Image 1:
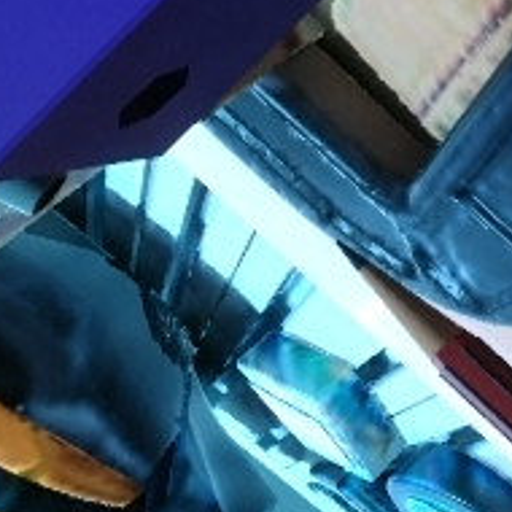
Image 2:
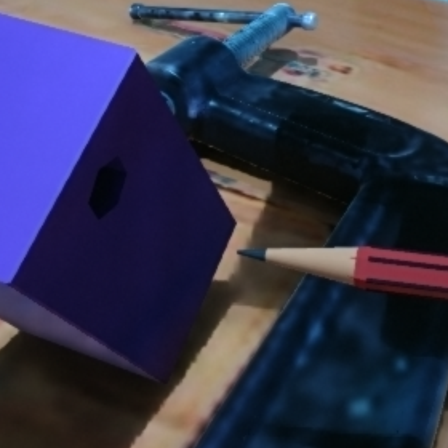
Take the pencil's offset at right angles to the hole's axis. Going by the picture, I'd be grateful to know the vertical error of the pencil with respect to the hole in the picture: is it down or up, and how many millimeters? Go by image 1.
Up, 2 mm
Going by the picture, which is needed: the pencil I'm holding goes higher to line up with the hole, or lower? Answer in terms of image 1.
lower
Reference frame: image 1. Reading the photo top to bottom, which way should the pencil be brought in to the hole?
Toward the bottom
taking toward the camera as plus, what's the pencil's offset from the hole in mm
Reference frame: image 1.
-3 mm
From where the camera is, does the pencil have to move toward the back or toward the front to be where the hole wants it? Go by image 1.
front
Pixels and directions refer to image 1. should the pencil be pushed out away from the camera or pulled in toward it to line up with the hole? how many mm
pulled in toward the camera, 3 mm
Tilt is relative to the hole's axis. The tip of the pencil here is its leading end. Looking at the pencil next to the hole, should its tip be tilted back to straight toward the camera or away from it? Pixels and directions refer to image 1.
Its tip should be tilted back toward the camera.
